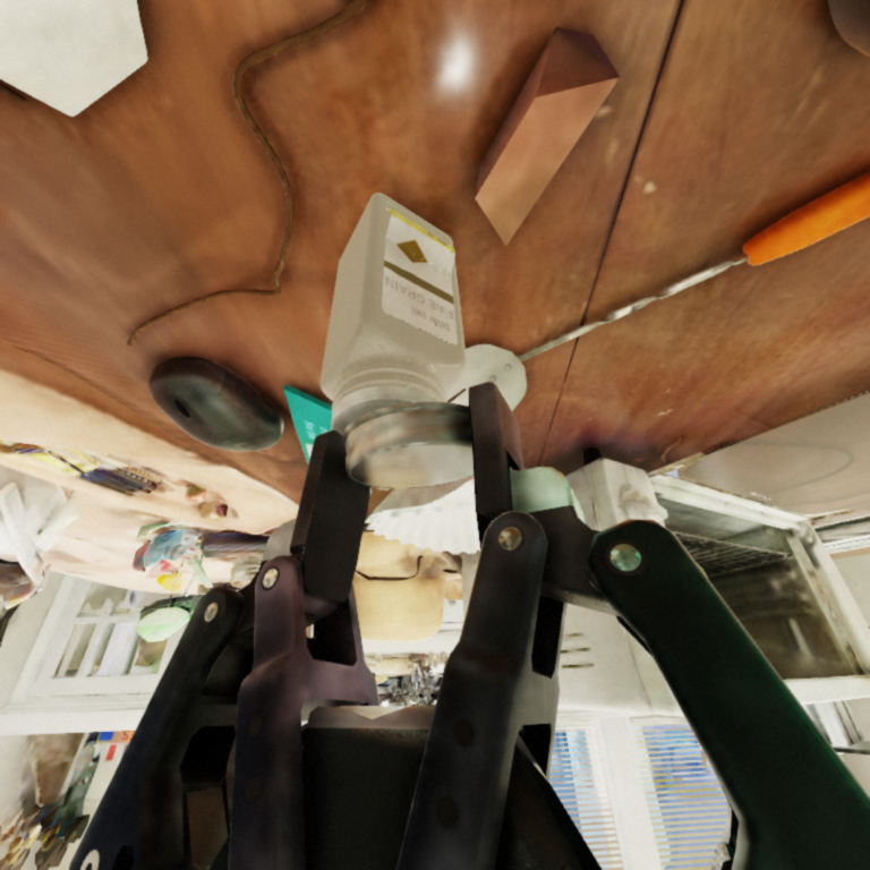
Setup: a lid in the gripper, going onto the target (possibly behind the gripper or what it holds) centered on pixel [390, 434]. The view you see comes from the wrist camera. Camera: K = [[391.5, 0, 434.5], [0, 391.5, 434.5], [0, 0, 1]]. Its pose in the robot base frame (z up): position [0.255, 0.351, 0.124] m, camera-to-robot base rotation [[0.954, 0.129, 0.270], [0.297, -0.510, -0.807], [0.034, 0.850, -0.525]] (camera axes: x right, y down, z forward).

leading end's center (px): (417,434)
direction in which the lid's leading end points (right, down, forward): [-0.10, -0.92, 0.38]
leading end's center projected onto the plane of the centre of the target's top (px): (417,416)
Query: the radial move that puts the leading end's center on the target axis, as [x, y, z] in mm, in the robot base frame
[-6.0, -12.6, 0.0]
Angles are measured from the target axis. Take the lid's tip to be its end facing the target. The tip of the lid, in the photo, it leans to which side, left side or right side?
left
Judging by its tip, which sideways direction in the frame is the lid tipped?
Left
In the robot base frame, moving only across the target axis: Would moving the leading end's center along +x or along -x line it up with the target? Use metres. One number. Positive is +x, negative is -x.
-0.006
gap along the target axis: 0.007 m
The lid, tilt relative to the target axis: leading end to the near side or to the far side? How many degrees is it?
near side, 9 deg
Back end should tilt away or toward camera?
toward
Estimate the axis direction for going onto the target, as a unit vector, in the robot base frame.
[0.00, 0.00, -1.00]
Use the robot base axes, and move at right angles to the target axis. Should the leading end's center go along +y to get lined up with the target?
no
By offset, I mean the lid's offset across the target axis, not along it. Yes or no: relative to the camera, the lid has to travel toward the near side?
No
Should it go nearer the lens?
No
